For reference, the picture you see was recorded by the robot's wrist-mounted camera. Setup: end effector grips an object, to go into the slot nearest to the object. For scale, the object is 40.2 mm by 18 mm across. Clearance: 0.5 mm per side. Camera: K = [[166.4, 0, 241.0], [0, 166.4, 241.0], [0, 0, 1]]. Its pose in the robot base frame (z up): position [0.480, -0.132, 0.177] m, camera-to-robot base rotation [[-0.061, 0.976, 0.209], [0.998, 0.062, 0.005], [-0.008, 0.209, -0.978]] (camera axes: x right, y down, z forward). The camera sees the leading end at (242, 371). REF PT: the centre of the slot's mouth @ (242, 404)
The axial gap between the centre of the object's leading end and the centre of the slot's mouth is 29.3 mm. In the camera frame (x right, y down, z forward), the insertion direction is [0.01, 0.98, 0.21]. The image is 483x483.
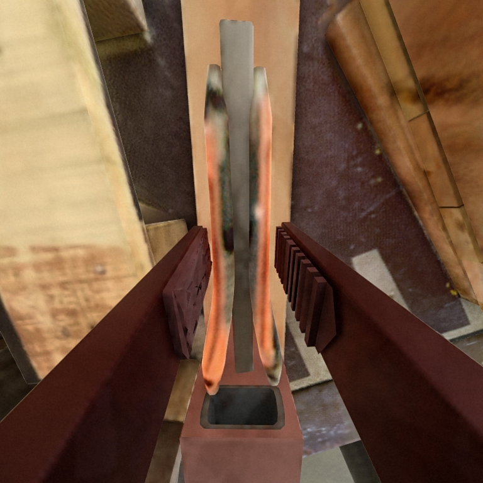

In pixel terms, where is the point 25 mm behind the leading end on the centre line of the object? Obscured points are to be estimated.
(241, 335)

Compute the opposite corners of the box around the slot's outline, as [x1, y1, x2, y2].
[205, 387, 280, 425]

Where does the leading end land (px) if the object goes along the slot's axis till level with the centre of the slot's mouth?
(243, 412)

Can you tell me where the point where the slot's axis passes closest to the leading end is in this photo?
(242, 364)

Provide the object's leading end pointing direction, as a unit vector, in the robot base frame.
[0.99, 0.08, -0.09]

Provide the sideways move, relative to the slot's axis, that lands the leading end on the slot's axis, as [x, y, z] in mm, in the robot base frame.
[0.0, -0.2, -4.0]

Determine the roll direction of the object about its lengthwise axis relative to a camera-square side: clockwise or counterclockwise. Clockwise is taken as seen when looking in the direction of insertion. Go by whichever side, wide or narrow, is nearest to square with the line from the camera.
counterclockwise

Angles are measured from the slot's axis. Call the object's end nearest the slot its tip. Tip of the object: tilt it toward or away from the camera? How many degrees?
Toward, 4.9°

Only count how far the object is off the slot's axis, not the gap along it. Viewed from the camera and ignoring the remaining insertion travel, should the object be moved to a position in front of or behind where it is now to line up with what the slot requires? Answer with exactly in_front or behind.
behind

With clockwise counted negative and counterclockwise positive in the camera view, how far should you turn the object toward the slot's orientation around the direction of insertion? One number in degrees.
-7.1°

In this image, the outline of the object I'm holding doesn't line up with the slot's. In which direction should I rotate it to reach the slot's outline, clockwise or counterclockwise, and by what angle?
Clockwise, 7.1°.

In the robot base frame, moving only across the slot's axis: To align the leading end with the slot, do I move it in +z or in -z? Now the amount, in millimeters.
4 mm -z

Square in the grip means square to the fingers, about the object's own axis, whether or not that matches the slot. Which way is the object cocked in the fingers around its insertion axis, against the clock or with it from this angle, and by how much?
Against the clock, 4.9°

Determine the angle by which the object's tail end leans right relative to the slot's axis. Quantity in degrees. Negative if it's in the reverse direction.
-0.4
